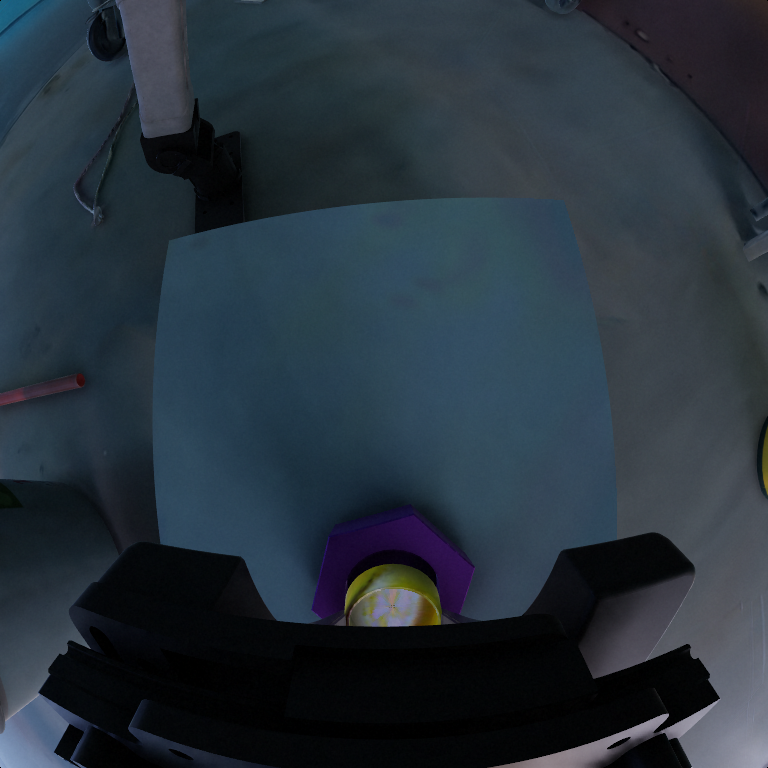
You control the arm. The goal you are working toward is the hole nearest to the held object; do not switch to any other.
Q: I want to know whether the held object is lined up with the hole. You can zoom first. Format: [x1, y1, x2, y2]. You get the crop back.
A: [310, 530, 470, 690]
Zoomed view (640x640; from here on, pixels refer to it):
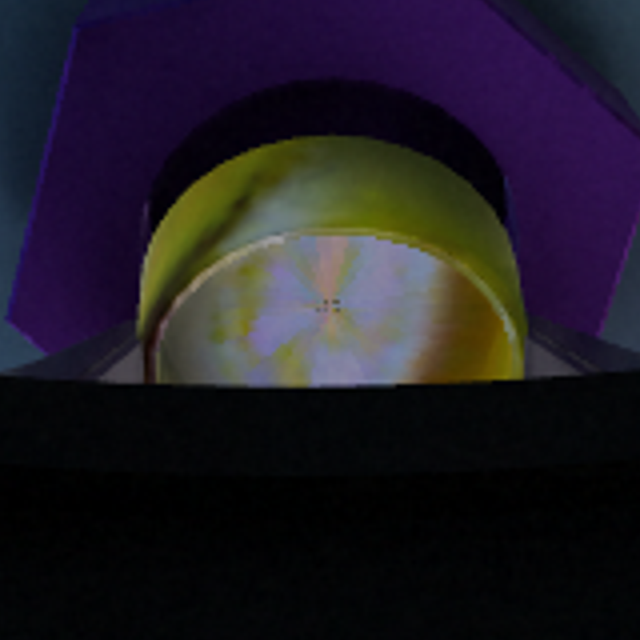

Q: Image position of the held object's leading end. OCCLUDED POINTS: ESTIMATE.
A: (329, 294)

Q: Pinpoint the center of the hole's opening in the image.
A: (329, 251)

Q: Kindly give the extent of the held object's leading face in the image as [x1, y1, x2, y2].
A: [142, 132, 515, 437]

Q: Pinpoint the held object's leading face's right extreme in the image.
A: (516, 280)

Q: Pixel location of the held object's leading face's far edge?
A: (336, 439)

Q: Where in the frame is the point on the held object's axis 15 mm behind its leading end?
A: (333, 369)

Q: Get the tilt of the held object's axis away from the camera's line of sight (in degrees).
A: 30°

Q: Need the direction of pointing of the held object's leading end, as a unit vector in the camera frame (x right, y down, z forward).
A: [-0.01, 0.06, 1.00]

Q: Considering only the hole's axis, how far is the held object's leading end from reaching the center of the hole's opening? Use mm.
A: 4.3 mm

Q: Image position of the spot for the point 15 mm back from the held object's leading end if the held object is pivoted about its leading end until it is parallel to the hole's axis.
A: (332, 359)

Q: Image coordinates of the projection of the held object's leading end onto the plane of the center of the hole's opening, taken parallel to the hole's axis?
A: (328, 277)

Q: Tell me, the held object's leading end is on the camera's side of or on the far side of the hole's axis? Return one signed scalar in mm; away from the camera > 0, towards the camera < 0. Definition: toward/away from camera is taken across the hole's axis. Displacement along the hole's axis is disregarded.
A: 3.2

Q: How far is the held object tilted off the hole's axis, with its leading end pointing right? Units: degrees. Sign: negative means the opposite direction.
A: 0

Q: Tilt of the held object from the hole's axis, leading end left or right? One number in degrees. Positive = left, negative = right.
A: 0

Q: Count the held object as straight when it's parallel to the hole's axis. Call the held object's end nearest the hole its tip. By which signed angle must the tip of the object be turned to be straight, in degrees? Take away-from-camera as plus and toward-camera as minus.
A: +4°

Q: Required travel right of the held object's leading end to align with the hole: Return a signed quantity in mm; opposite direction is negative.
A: 0.2

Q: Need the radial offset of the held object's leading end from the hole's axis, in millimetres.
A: 3.2 mm
